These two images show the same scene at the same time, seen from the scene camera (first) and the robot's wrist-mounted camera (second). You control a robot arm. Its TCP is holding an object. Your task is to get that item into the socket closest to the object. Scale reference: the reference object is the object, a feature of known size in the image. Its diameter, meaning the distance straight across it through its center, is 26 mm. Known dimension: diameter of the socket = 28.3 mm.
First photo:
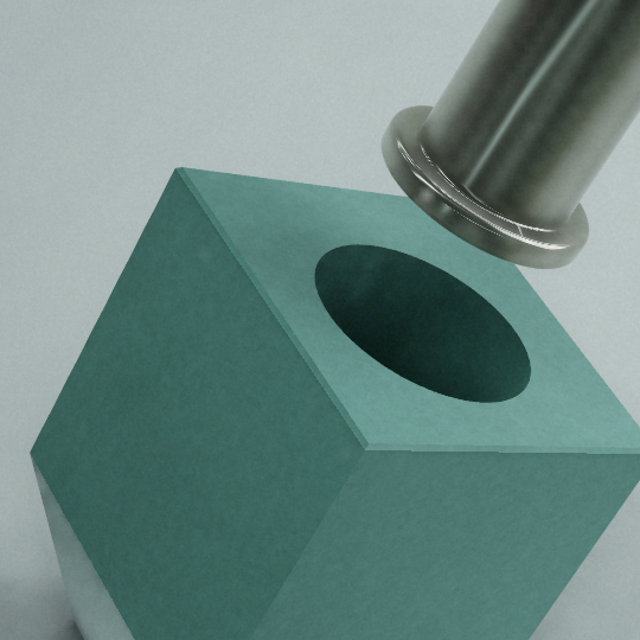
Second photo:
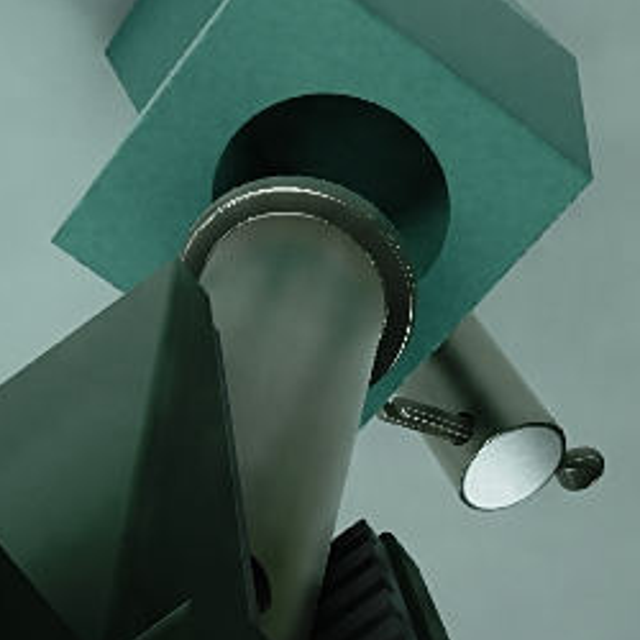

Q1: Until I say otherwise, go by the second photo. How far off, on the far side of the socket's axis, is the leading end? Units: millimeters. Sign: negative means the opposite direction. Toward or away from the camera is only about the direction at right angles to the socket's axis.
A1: 2.5
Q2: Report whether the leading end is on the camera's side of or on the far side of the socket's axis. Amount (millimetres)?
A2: Far side, 2.5 mm
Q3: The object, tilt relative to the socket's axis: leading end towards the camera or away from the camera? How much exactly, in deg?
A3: Away, 1 deg
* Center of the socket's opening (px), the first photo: (425, 321)
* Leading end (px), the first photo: (479, 198)
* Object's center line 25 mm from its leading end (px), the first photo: (592, 22)
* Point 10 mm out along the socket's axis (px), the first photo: (464, 256)
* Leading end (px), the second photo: (298, 286)
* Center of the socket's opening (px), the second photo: (329, 206)
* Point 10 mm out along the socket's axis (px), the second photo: (319, 242)
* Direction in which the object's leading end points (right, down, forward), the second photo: [0.16, -0.35, 0.92]
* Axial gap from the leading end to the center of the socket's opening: 16.6 mm
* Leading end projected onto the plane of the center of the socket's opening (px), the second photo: (317, 223)
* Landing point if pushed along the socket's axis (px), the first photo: (414, 307)
